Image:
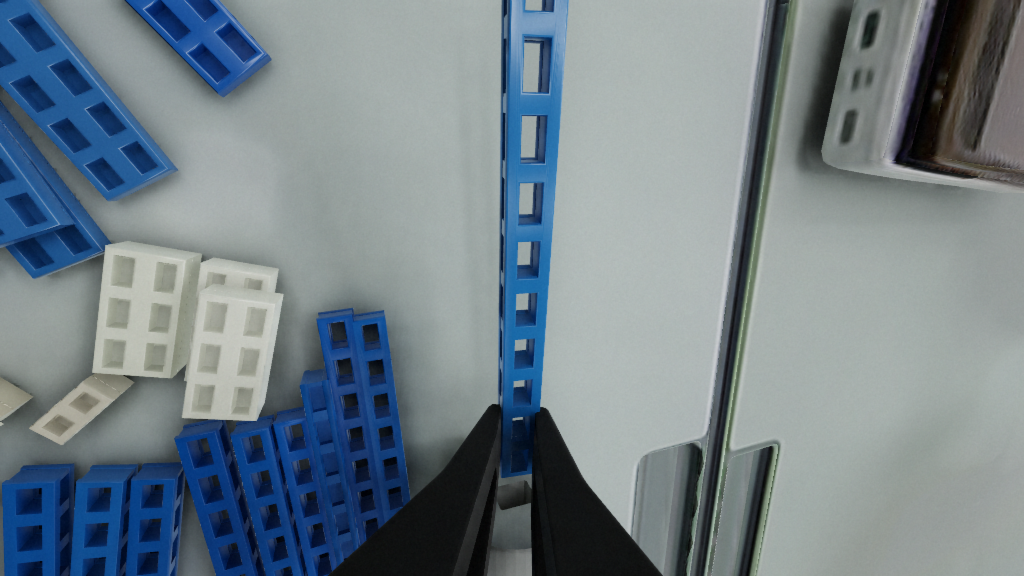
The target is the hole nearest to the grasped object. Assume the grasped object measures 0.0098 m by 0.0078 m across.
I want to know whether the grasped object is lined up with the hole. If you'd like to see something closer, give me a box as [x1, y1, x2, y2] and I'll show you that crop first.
[370, 296, 650, 576]
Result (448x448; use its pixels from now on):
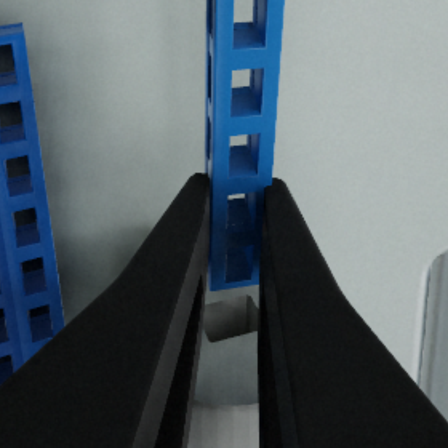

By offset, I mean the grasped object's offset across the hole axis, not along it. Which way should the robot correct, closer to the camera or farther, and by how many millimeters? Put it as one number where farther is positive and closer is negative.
+3.0 mm

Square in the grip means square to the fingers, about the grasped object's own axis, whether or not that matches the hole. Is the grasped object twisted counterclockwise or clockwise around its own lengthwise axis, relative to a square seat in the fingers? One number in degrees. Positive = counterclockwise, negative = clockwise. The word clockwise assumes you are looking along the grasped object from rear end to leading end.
+14

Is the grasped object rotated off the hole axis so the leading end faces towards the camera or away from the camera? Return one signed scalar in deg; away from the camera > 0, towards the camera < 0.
+13

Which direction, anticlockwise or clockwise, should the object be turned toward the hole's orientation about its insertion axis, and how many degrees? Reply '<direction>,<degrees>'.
anticlockwise,9

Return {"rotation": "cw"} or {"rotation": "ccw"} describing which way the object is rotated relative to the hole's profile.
{"rotation": "cw"}

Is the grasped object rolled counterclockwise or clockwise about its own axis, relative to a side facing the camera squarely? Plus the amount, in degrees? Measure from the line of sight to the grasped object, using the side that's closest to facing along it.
13 degrees counterclockwise
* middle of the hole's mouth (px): (230, 317)
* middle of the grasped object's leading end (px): (233, 270)
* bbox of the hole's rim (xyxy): [194, 294, 268, 343]
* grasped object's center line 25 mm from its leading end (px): (238, 160)
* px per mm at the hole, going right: 5.4
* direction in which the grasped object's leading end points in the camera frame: [-0.02, 0.90, 0.44]
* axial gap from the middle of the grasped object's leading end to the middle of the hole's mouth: 12.4 mm
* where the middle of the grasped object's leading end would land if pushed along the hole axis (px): (232, 329)
